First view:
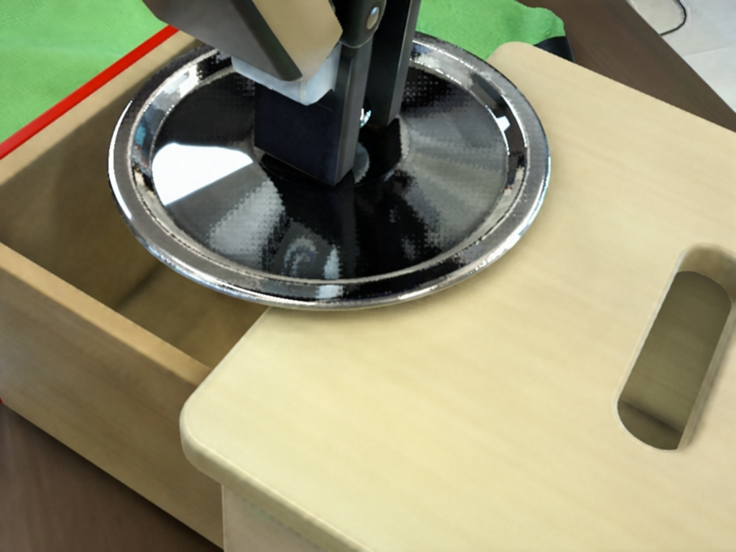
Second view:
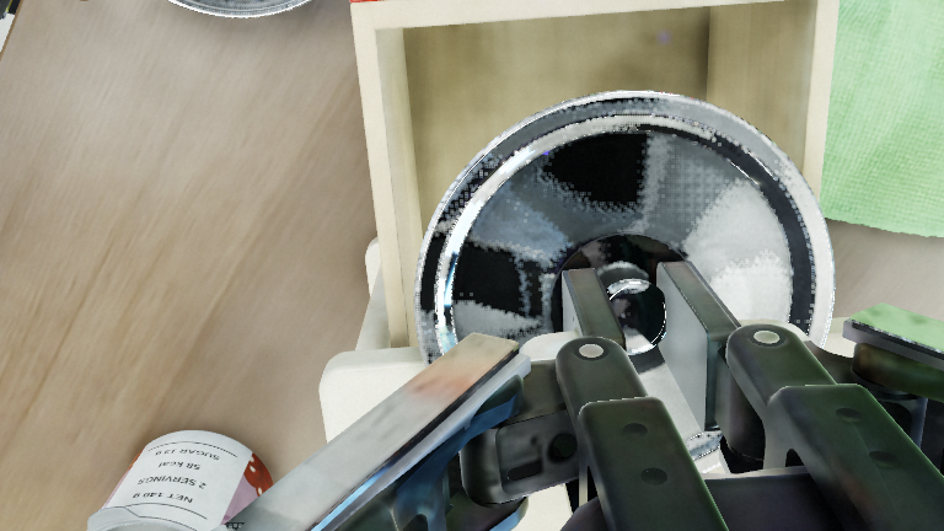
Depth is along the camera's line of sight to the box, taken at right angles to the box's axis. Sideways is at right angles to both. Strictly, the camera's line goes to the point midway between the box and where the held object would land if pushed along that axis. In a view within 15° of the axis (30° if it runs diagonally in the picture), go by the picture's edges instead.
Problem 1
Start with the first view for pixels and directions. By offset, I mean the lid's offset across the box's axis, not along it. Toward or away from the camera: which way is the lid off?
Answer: Toward the camera
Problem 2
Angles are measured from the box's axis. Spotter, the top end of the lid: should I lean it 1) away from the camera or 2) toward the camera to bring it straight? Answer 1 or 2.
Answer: 2
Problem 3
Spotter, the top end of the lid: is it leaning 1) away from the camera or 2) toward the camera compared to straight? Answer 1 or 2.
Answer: 1
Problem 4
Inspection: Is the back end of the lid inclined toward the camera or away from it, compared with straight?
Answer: The back end is inclined 3° away from the camera.
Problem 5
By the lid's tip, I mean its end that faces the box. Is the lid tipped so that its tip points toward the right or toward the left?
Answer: Its tip points toward the right.
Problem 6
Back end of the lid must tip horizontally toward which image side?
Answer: Right
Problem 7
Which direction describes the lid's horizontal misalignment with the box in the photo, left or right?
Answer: Right
